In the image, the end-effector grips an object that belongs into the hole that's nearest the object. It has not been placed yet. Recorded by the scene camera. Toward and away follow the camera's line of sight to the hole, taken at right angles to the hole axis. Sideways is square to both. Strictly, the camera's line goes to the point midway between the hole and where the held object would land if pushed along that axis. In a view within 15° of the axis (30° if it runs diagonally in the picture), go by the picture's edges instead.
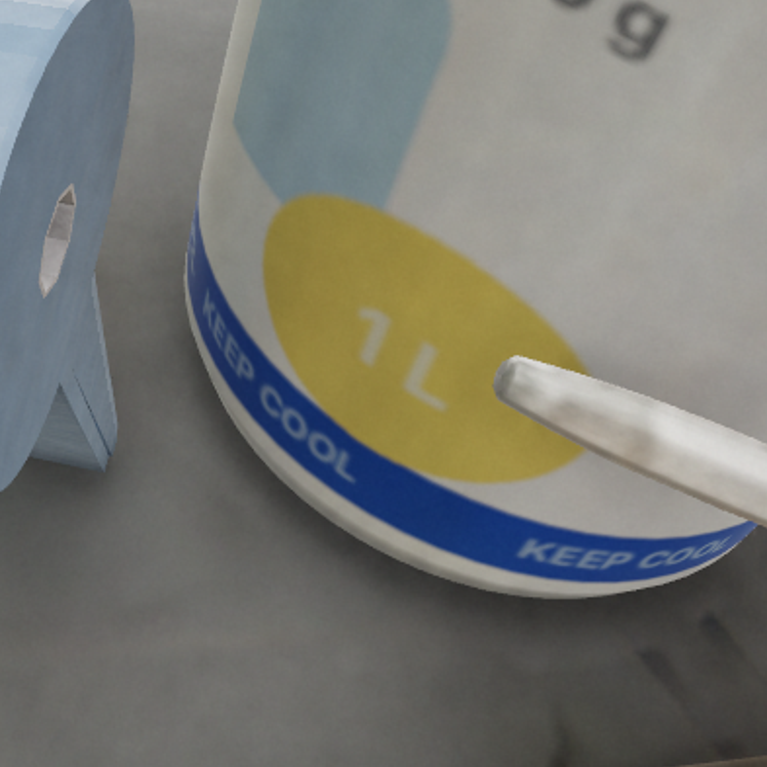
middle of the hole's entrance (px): (57, 240)
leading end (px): (501, 375)
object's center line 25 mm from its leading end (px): (750, 481)
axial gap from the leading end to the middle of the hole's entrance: 0.035 m

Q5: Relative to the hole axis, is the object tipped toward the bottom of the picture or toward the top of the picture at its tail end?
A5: down

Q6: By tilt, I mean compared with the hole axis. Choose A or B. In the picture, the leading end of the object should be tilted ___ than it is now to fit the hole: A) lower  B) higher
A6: A

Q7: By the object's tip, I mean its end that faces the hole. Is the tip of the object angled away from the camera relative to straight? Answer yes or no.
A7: no

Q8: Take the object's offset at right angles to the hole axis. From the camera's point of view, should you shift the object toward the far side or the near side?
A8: The near side

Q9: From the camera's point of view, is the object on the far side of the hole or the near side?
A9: The far side
